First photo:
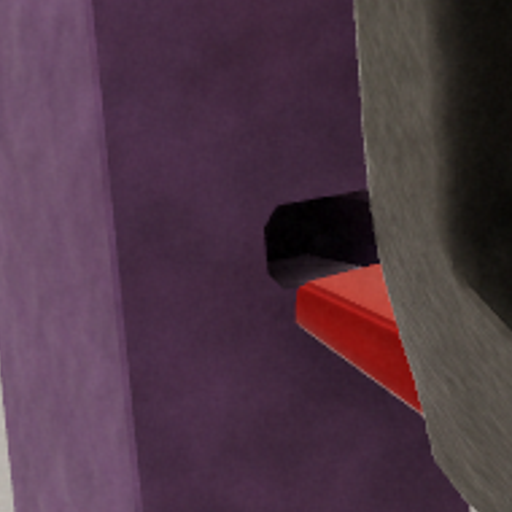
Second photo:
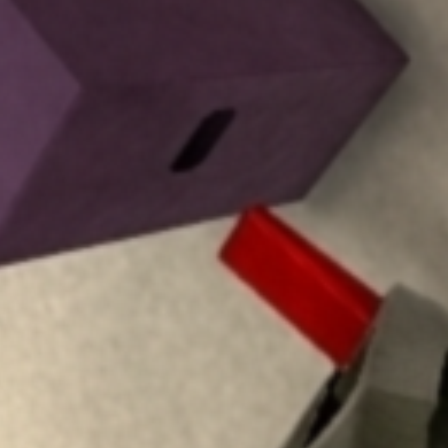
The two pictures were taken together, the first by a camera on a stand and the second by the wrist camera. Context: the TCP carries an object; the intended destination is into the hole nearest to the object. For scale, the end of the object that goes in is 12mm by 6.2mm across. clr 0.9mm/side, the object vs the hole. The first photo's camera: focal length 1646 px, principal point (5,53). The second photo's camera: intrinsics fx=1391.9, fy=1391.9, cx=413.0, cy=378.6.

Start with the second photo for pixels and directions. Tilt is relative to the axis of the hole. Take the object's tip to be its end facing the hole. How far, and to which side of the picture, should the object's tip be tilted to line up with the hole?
11° to the right
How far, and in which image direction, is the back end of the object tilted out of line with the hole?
11° to the right
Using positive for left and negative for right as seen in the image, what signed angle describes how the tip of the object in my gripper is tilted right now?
11°
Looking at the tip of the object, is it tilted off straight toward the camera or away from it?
Toward
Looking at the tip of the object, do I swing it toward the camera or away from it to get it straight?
Away
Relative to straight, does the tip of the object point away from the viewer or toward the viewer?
toward
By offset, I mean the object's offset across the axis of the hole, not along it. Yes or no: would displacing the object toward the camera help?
Yes
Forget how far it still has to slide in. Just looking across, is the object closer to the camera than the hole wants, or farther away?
farther away
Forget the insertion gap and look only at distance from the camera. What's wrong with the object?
Too far from the camera.
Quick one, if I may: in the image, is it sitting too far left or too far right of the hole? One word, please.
left
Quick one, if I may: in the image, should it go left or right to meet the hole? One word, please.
right
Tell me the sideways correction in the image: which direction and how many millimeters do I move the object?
Right, 5 mm
